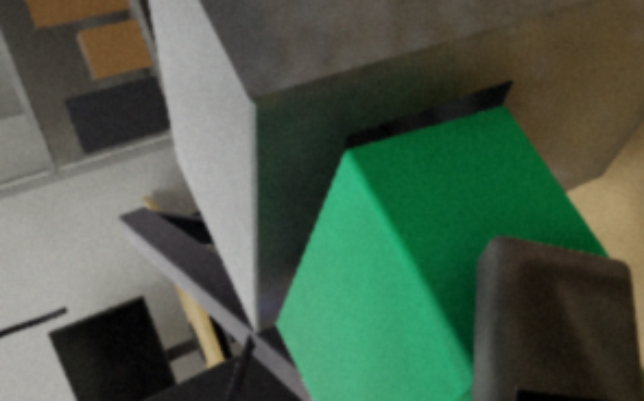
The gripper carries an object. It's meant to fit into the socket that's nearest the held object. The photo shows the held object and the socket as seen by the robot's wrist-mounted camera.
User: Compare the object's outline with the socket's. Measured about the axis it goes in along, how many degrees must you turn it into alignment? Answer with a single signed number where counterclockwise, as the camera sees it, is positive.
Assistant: +9.1 degrees
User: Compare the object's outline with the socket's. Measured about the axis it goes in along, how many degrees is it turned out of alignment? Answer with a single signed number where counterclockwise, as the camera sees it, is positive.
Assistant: -9.1 degrees
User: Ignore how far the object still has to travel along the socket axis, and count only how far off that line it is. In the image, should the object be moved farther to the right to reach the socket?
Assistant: Yes
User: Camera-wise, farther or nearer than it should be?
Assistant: Nearer
